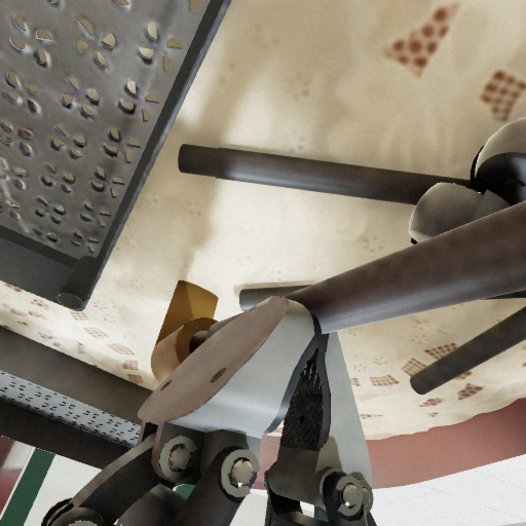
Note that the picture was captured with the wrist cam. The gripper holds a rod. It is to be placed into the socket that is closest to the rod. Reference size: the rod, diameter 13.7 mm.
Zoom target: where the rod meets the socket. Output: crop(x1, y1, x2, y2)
crop(180, 280, 290, 390)
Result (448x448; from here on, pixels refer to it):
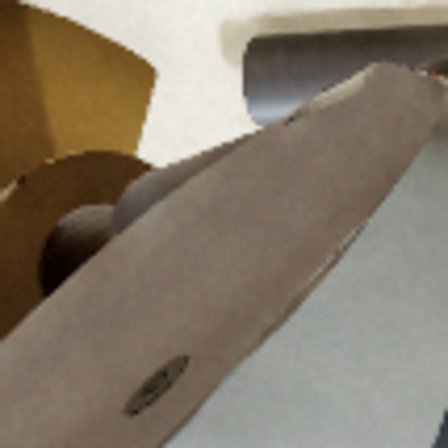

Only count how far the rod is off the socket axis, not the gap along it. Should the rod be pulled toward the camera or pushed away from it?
pushed

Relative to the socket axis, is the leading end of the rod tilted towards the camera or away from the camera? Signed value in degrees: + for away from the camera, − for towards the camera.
0

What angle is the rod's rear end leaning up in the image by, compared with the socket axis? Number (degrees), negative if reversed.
-4
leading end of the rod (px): (171, 236)
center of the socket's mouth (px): (105, 272)
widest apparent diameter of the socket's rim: 139 px
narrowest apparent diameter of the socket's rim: 130 px
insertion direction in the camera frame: [-0.44, 0.32, 0.84]
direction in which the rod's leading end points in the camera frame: [-0.47, 0.27, 0.84]
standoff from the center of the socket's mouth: 25 mm
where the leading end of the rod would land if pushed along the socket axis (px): (92, 275)
